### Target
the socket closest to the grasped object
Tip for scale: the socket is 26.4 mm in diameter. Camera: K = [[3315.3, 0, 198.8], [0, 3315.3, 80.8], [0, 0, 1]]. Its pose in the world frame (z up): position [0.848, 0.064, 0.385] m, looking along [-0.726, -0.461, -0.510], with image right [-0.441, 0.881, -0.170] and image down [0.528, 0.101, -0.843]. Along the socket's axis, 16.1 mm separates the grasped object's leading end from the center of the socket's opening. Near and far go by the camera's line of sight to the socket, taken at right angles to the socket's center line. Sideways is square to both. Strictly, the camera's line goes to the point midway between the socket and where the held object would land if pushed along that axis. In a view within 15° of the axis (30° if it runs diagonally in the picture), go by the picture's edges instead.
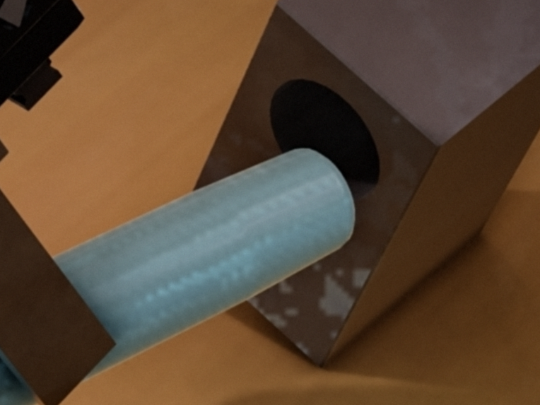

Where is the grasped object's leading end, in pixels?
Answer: (327, 193)
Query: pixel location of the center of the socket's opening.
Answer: (324, 140)
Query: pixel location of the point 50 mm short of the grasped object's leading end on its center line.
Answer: (106, 300)
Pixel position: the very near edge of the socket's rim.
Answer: (357, 113)
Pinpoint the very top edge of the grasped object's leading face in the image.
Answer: (302, 148)
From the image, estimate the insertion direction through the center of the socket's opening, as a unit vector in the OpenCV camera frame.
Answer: [0.65, -0.49, 0.59]
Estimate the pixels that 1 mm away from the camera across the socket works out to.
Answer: 3.2
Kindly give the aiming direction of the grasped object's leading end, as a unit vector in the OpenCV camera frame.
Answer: [0.79, -0.36, 0.50]
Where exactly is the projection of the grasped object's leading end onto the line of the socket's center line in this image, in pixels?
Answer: (269, 183)
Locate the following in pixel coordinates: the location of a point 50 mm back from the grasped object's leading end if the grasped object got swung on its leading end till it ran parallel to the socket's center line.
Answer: (147, 339)
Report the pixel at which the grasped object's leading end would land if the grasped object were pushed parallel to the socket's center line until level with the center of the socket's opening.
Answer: (382, 149)
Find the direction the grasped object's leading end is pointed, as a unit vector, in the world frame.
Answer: [-0.90, 0.43, -0.09]
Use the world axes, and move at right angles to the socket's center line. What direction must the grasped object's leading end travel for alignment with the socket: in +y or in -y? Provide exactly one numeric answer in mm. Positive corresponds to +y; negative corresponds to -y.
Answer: -14.0
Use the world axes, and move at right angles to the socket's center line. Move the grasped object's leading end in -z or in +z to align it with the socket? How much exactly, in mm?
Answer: -z, 2.3 mm
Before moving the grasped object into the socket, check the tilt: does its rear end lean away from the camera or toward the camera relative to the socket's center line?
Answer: Away
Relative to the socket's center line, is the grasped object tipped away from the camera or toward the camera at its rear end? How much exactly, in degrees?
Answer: Away, 5 degrees
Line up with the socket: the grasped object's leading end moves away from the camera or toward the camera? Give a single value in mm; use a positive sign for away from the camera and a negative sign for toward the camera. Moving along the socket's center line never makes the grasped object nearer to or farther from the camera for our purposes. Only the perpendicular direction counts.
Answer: 12.3
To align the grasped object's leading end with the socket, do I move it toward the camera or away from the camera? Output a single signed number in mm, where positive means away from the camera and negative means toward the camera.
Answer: 12.3
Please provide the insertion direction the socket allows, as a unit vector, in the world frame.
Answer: [-0.97, 0.25, 0.00]
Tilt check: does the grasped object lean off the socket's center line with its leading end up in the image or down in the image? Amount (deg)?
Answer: Down, 11 degrees
